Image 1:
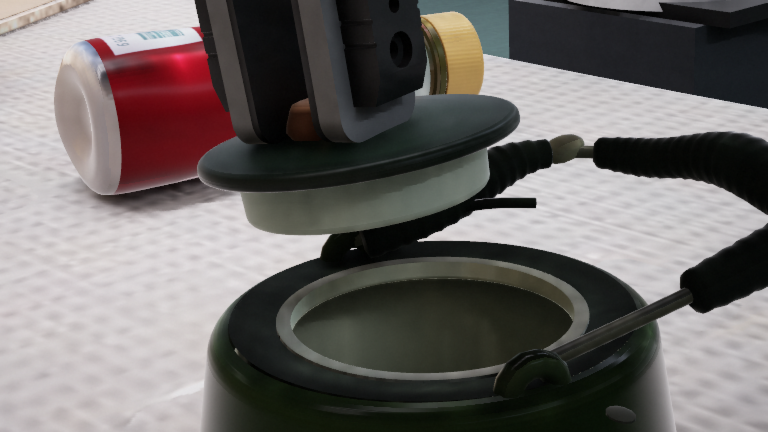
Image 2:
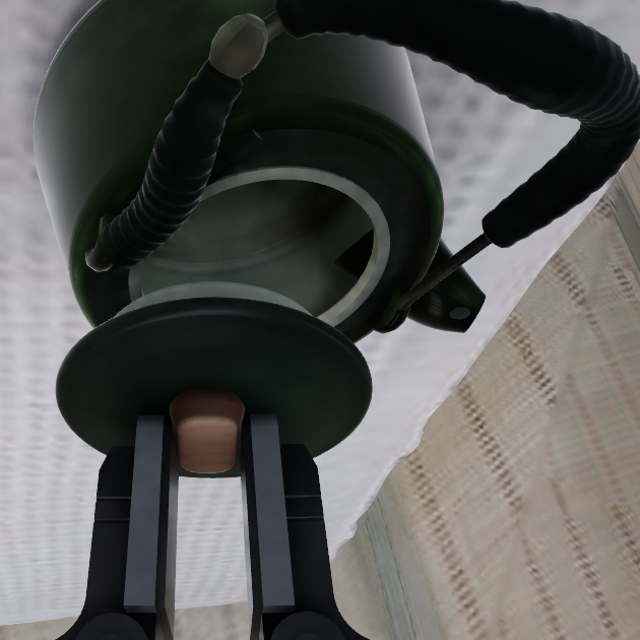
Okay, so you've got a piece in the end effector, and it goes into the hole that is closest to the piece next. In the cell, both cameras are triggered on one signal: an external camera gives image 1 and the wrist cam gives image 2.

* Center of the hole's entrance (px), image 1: (432, 310)
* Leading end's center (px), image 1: (368, 199)
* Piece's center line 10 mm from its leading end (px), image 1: (359, 148)
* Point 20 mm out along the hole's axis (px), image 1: (428, 211)
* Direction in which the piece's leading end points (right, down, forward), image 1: [0.17, 0.95, 0.25]
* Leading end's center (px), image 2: (212, 355)
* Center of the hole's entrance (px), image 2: (260, 277)
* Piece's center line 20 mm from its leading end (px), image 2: (213, 439)
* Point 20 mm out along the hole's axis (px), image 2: (279, 345)
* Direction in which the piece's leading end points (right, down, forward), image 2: [0.01, -0.81, 0.59]
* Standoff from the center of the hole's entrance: 20.1 mm
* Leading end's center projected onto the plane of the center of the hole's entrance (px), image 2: (198, 285)
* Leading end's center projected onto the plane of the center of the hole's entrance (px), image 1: (373, 296)

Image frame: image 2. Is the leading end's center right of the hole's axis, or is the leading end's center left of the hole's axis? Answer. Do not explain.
Left

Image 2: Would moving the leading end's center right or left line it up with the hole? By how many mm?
Right, 13.9 mm
